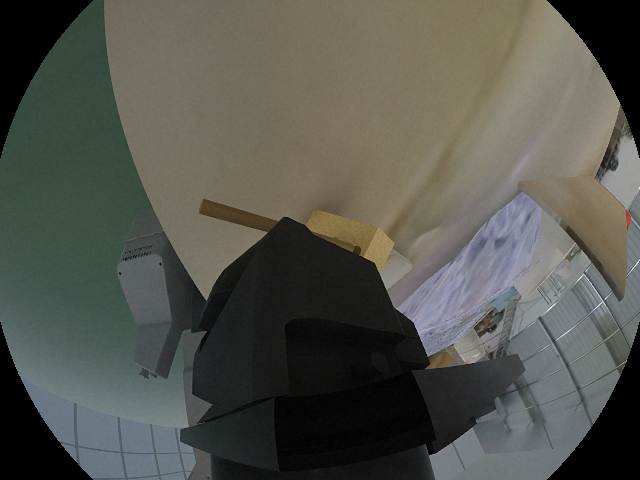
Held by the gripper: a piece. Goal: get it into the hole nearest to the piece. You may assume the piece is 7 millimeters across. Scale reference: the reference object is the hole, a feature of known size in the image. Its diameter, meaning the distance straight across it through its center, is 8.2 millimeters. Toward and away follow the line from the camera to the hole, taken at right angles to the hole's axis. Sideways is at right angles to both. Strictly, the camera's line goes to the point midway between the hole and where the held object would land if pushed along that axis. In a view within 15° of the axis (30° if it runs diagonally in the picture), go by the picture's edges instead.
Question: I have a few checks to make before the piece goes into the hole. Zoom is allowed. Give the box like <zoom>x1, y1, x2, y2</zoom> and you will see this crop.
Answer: <zoom>320, 190, 420, 290</zoom>
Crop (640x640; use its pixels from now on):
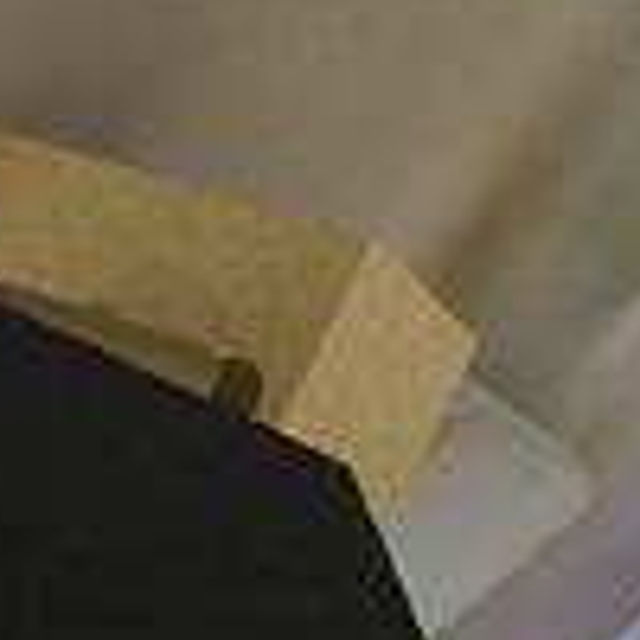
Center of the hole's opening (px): [228, 392]
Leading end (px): [193, 374]
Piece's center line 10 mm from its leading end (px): [127, 355]
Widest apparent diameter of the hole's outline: 79 px
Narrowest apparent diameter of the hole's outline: 60 px
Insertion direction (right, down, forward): [0.64, 0.39, 0.67]
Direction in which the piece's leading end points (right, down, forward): [0.75, 0.21, 0.63]
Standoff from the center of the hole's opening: 3.5 mm
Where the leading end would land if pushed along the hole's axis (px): [211, 386]

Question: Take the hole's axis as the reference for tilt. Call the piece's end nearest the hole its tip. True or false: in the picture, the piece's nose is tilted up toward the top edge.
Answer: True

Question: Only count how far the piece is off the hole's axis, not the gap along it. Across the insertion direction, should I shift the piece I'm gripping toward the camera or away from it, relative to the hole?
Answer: I should shift it toward the camera.
